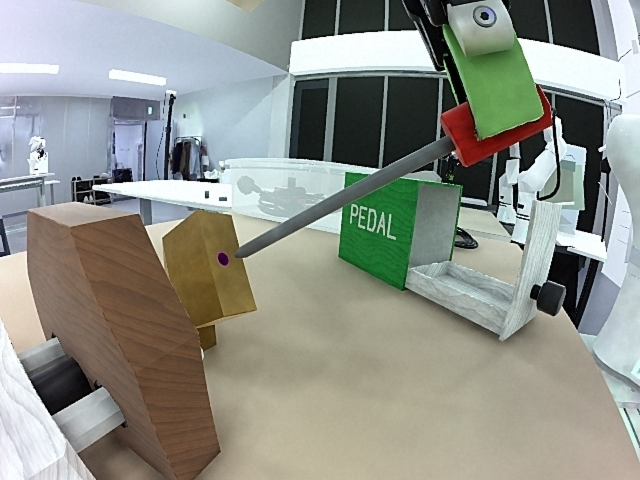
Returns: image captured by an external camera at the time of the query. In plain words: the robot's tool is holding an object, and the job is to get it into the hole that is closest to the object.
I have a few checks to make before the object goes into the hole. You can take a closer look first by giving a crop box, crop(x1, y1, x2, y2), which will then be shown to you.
crop(190, 200, 290, 300)
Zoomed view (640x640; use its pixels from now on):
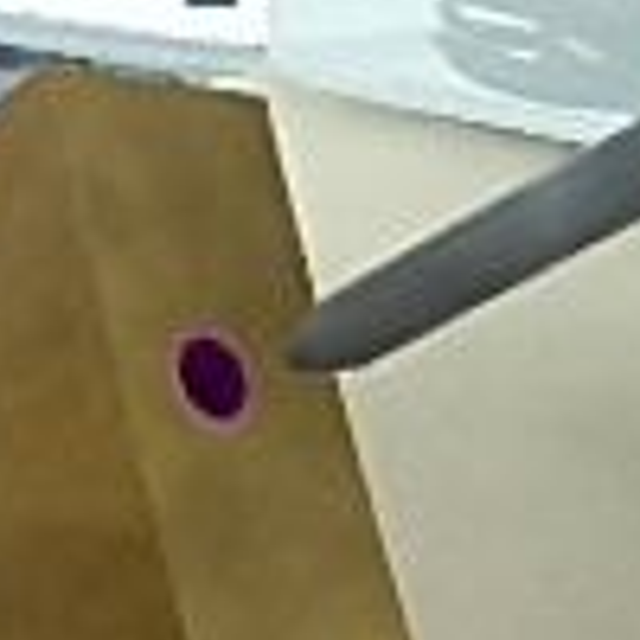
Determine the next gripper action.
Shift the object 1.7 mm up in the image and 2.2 mm towards the camera. Then push it straight in.
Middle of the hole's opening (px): (212, 378)
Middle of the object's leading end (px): (293, 360)
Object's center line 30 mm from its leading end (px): (593, 195)
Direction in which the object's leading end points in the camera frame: [-0.81, 0.40, 0.42]
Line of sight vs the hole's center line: 46 degrees
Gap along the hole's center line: 6.3 mm
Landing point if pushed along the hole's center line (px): (240, 388)
